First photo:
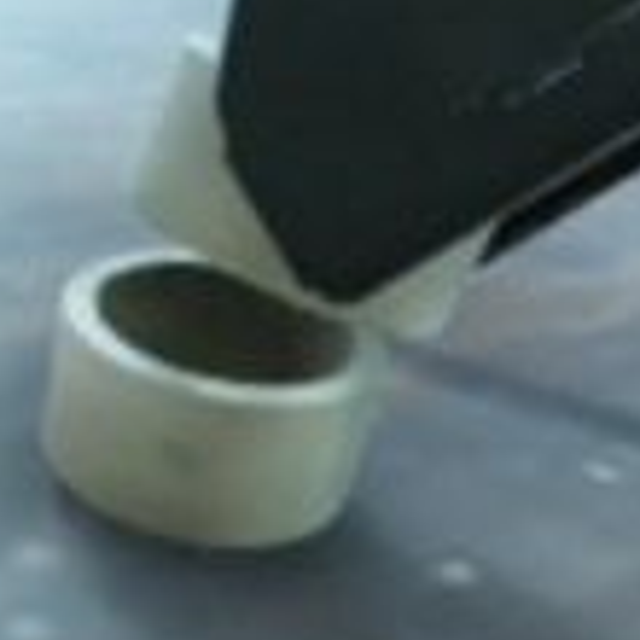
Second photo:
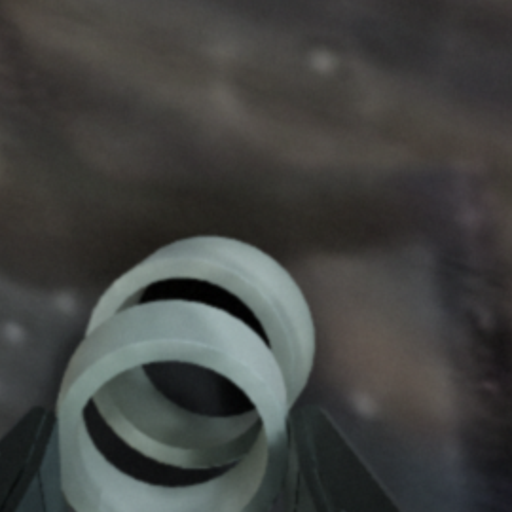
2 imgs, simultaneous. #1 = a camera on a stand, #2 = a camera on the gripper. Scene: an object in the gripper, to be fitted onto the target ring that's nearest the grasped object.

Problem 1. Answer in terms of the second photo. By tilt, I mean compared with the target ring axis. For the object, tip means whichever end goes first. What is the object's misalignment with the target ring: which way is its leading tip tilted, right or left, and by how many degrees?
Left, 13.7 degrees
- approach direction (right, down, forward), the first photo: [-0.16, 0.83, 0.53]
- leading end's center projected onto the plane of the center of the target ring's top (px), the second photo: (188, 389)
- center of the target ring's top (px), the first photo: (226, 319)
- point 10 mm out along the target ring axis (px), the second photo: (157, 394)
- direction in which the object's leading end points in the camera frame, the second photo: [-0.02, -0.32, 0.95]
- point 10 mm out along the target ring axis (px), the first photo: (261, 171)
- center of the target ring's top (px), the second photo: (186, 364)
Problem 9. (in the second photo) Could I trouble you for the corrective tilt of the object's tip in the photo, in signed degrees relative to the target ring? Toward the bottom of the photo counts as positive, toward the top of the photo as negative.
+7.2°
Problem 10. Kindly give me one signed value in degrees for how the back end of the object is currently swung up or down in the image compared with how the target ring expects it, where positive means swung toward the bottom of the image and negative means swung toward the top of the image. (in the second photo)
+7.2°
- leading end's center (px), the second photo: (173, 404)
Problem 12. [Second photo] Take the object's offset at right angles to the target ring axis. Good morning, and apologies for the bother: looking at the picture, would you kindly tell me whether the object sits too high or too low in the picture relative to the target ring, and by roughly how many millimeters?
Too low, by 2.5 mm
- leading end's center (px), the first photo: (280, 258)
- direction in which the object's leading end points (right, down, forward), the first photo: [-0.38, 0.85, 0.38]
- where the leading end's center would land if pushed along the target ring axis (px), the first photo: (261, 332)
